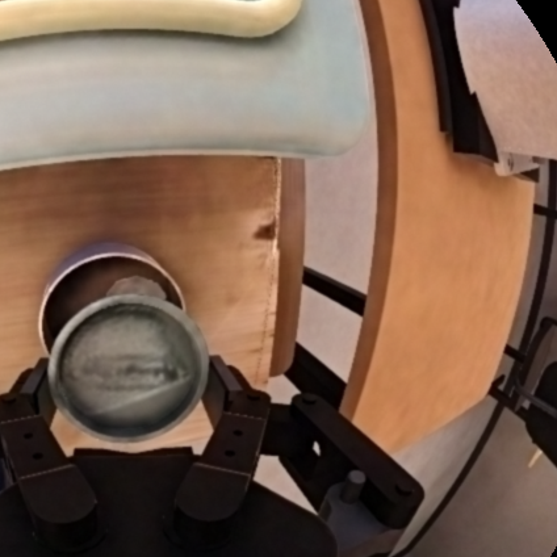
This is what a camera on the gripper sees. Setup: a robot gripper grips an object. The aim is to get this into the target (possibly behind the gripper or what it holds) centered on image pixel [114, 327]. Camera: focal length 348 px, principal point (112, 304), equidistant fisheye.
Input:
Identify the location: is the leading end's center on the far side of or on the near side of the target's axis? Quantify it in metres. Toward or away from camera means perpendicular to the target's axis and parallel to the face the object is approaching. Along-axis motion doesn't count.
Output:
far side, 0.017 m
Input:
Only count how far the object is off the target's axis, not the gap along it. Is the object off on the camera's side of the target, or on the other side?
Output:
the other side
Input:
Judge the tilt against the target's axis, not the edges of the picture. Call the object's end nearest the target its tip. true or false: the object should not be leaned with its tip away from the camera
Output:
true
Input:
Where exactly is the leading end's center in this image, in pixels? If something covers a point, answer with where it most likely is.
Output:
(128, 367)
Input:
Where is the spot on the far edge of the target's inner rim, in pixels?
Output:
(131, 384)
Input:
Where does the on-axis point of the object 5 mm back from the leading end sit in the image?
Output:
(129, 372)
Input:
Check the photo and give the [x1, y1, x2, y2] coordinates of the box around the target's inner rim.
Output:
[42, 257, 183, 386]
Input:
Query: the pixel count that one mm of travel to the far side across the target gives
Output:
2.2
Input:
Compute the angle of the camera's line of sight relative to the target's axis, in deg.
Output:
24.9 deg
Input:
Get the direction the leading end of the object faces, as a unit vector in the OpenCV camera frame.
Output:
[-0.08, -0.22, 0.97]
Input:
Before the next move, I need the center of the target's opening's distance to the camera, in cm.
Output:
14.4 cm
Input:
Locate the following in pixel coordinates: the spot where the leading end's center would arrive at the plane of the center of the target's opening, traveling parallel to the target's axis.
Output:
(126, 360)
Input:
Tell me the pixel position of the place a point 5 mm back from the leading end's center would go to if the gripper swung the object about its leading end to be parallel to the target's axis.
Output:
(130, 374)
